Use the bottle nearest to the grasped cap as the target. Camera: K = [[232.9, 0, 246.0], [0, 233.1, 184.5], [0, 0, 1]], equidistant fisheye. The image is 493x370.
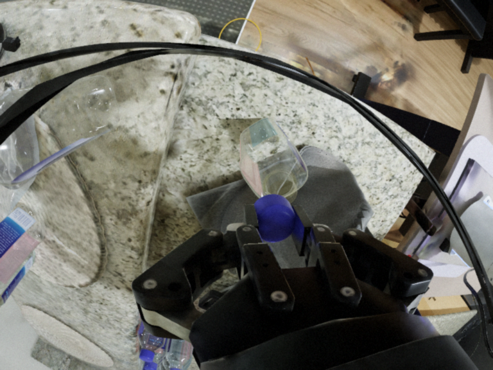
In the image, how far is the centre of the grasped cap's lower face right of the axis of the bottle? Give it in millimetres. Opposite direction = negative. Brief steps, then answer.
Leading end at x=271, y=212, bottle at x=282, y=193
Gap along the axis ≈ 22.7 mm
Pushed straight on, it lands at x=268, y=197
Its miss has a component of 14.9 px left
Scale that way ≈ 1.19 px/mm
Offset = 14.9 / 1.19 = 12.5 mm
=> -12.5

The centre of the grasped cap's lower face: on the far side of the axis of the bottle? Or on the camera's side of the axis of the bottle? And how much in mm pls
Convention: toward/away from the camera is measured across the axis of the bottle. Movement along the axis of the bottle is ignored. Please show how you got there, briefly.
Leading end at x=271, y=212, bottle at x=282, y=193
Gap along the axis ≈ 22.7 mm
Pushed straight on, it lands at x=268, y=197
Its miss has a component of 0.7 px away from the camera
Scale that way ≈ 1.04 px/mm
Offset = 0.7 / 1.04 = 0.7 mm
=> Far side, 0.7 mm

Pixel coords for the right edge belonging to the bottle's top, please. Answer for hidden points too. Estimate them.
x=297, y=189

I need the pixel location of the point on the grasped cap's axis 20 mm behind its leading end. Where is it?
x=275, y=226

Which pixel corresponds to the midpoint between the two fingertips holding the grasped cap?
x=272, y=216

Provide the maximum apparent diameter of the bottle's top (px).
30 px

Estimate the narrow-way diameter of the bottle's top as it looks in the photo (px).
26 px

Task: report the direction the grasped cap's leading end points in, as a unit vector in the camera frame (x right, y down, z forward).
[-0.06, -0.37, 0.93]

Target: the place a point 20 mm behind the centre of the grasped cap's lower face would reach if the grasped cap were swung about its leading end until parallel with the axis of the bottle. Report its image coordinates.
x=274, y=228

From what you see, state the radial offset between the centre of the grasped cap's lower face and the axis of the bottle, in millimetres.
12.5 mm

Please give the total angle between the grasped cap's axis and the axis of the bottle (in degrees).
5°
